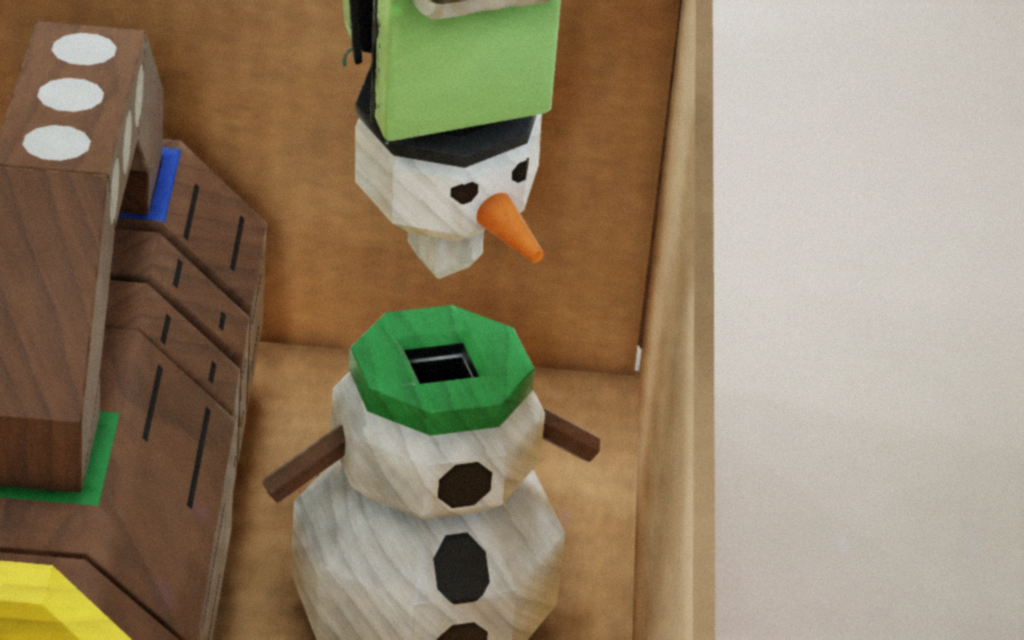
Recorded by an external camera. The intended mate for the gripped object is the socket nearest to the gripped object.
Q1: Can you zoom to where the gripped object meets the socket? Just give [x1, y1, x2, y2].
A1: [200, 60, 590, 450]
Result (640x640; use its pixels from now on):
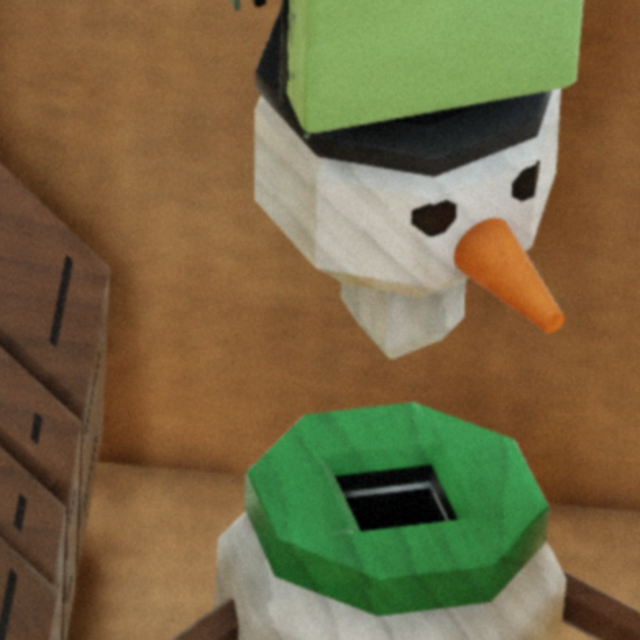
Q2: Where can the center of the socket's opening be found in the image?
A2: (397, 487)
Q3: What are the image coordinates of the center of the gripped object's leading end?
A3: (401, 332)
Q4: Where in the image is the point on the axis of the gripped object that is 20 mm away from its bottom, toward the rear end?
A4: (406, 159)
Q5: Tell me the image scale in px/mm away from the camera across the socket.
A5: 6.7
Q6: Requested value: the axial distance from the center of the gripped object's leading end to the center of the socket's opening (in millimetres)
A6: 14.6 mm
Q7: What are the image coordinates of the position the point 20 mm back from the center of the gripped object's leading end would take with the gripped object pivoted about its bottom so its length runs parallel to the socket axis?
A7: (416, 138)
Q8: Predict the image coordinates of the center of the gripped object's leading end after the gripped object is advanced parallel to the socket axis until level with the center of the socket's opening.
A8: (390, 467)
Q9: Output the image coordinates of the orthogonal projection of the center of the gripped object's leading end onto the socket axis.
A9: (408, 351)
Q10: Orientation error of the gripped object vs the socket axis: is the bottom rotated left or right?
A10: right
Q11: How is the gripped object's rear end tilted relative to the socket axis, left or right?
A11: left
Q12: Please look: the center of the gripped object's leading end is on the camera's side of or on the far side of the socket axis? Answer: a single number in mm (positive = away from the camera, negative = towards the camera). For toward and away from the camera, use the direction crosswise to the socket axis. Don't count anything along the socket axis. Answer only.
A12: +2.8
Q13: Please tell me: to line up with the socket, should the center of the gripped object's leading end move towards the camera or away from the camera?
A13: towards
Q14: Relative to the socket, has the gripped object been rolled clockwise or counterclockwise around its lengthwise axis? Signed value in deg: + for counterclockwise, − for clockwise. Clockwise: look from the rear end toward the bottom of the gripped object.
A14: +16
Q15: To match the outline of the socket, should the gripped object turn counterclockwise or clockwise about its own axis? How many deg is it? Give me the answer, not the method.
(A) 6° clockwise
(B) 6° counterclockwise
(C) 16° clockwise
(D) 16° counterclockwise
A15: C
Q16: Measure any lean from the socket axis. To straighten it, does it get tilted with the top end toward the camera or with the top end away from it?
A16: Top away
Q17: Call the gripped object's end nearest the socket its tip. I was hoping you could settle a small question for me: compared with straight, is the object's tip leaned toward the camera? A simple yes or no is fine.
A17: No
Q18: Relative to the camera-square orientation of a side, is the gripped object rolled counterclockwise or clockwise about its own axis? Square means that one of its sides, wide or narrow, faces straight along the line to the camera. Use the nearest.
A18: counterclockwise
